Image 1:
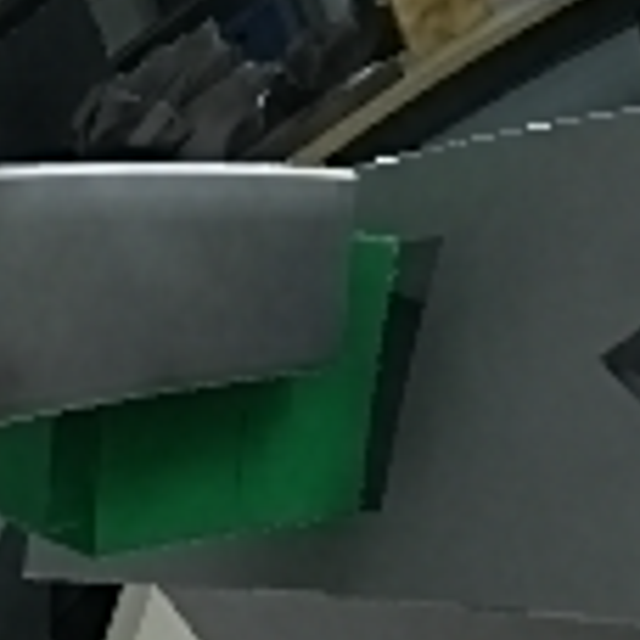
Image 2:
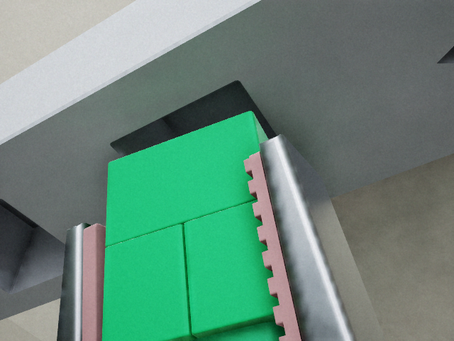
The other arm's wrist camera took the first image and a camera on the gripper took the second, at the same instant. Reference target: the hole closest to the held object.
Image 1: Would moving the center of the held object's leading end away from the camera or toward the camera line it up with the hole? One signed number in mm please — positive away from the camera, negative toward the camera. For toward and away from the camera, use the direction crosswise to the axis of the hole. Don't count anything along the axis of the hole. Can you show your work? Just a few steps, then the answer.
Image 1: leading end at (309, 368), hole at (337, 378)
Image 2: leading end at (209, 176), hole at (211, 162)
Let g be the gap along the axis, d the offset away from image 1's camera, and s the offset downward in image 1
s ≈ -0.3 mm
In image 1 it looks 4.3 mm out along the axis: 0.84 g + 0.55 d = 4.3
In image 2 it looks -0.4 mm across the axis (right is positive): -0.92 d + 0.39 s = -0.4
Solving: g = 4.9 mm, d = 0.3 mm
=> -0.3

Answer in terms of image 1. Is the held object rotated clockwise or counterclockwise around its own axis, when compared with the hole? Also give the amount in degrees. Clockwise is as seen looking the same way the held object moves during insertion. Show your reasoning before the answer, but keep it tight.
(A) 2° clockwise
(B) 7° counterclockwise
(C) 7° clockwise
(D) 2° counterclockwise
Across its leading end, its midline runs from (294, 499) to (333, 235)
Matched to the hole, that would run from (302, 500) to (324, 236)
So it's rolled about 7° clockwise
=> C

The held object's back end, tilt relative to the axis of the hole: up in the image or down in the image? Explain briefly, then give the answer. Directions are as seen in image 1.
Leading end at (309, 368)
10 mm back along its center line: (248, 370)
If it were straight, that would be at (250, 353)
The difference has a component of 17.1 px down in the image
At about 8.95 px/mm, that's 17.1 / 8.95 = 1.9 mm
Its back end leans asin(1.9 / 10) = 11° that way, so its leading end points up in the image
=> down
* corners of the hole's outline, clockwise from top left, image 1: (306, 261), (444, 235), (381, 512), (252, 512)
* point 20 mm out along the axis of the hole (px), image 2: (210, 231)
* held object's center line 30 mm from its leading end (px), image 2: (224, 309)
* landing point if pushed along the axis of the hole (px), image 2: (209, 161)
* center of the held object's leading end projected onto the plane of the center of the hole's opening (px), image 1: (337, 375)
